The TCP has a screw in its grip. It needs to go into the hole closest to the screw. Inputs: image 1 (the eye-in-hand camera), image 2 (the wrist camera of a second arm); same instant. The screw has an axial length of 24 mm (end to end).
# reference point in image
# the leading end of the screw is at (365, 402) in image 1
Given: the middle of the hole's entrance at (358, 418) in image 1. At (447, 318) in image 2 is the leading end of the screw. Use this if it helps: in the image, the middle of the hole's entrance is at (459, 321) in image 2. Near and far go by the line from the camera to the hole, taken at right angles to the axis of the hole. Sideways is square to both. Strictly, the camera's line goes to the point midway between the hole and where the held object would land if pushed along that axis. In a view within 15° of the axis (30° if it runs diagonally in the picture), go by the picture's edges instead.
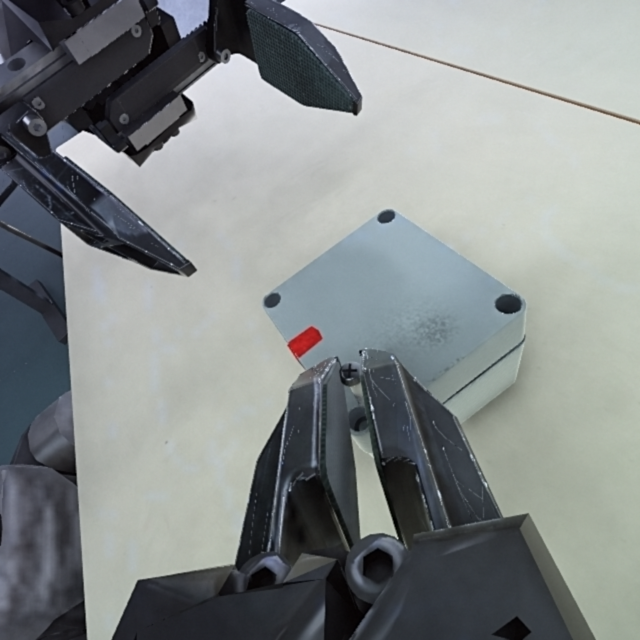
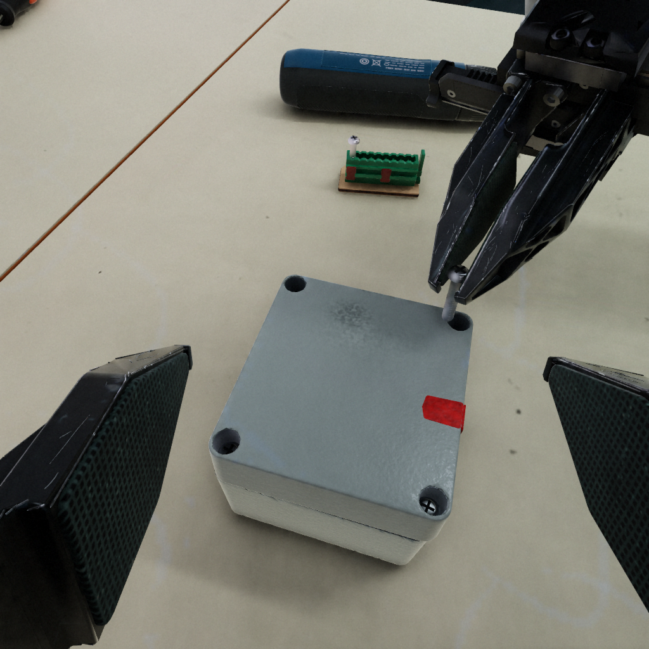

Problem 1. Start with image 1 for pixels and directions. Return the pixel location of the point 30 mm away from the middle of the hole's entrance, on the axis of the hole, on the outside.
(329, 381)
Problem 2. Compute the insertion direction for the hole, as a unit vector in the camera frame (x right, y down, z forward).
[0.33, 0.53, 0.78]
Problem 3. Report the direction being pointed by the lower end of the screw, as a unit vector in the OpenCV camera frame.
[0.27, 0.54, 0.79]
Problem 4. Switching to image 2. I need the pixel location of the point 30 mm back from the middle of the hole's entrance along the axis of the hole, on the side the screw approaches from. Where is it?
(482, 263)
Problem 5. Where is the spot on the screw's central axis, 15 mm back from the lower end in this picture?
(454, 288)
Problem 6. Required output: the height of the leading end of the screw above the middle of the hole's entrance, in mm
2.4
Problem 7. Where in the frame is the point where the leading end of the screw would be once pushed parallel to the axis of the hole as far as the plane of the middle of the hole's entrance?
(445, 322)
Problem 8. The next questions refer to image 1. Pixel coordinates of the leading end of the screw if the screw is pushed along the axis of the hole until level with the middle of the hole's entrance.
(367, 405)
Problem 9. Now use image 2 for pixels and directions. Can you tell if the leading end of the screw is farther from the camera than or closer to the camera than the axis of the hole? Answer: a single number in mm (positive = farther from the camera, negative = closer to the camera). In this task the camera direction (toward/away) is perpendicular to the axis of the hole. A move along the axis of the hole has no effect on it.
-2.5
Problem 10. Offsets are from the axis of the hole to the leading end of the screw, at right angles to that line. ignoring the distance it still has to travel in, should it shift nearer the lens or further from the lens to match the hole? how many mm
further from the lens, 2.5 mm
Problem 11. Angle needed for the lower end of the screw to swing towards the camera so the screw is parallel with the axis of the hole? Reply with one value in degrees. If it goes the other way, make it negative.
-1.3
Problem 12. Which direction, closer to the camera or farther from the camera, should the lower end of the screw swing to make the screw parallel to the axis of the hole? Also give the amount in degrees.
1.3° farther
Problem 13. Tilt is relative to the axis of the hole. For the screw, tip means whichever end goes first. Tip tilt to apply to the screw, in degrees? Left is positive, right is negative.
+3.4°
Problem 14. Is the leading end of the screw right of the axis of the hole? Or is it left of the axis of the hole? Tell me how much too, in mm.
4.4 mm left
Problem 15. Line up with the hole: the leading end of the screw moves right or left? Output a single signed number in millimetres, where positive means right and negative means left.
4.4
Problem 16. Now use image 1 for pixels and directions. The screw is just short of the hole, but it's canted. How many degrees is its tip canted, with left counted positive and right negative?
+3.7°
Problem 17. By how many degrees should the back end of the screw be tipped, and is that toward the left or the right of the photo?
3.7°, toward the left.
